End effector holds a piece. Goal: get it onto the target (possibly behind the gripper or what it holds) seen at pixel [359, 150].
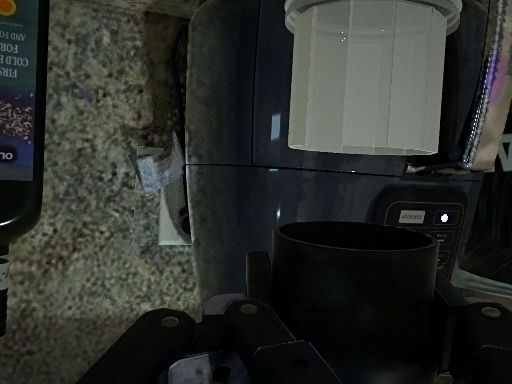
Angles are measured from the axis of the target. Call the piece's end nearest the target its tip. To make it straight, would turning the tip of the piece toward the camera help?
No
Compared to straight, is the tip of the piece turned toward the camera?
Yes
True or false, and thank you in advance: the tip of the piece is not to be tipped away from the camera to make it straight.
False
